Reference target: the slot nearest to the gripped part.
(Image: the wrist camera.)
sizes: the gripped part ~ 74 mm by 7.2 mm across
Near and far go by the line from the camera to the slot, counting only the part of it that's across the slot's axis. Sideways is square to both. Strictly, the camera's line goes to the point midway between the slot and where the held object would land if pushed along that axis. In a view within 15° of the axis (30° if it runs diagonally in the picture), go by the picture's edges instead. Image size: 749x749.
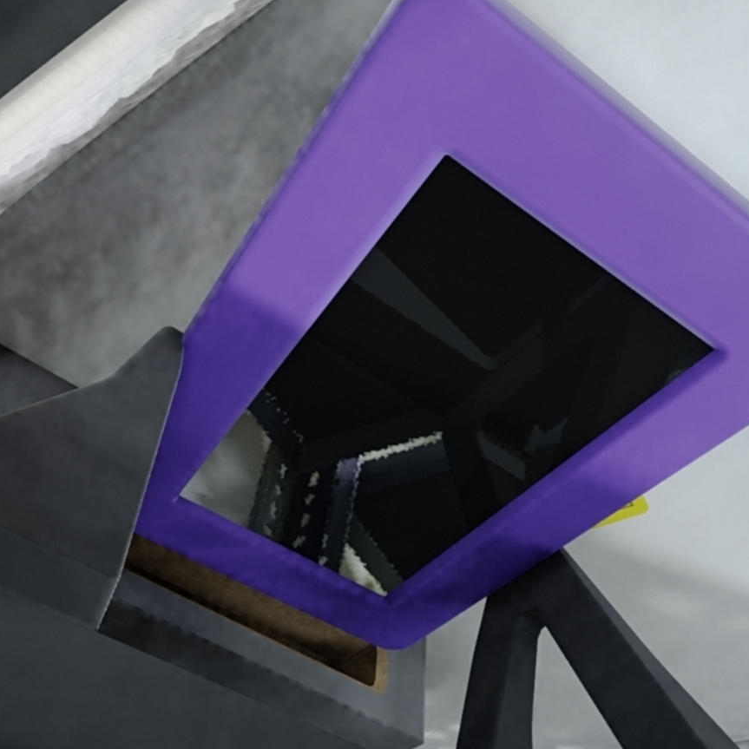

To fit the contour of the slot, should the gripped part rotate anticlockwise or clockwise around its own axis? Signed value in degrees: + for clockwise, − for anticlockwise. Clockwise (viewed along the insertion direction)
-0.5

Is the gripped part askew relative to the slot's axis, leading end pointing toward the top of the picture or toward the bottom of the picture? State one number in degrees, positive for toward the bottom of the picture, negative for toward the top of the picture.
2.0

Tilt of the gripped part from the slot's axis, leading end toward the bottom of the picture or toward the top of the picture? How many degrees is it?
2.0° down

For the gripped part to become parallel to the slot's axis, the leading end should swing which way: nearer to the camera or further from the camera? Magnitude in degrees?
3.0° nearer

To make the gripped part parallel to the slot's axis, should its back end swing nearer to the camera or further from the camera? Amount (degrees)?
3.0° further

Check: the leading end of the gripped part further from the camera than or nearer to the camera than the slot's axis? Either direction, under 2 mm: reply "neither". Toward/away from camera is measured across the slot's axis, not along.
neither

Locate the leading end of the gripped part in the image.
(251, 575)

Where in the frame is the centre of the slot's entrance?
(230, 593)

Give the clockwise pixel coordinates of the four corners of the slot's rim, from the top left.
(67, 486), (377, 644), (374, 689), (47, 531)

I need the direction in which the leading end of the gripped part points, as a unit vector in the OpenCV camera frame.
[-0.52, 0.49, 0.70]

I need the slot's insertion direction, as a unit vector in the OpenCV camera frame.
[-0.57, 0.49, 0.66]

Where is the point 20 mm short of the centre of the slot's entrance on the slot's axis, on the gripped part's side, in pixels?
(282, 548)

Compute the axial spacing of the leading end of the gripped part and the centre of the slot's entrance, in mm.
8.1

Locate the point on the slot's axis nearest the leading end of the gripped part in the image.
(250, 576)

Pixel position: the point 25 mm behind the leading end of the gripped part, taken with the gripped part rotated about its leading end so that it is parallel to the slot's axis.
(322, 513)

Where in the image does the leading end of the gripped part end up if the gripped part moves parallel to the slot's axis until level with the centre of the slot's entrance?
(231, 592)
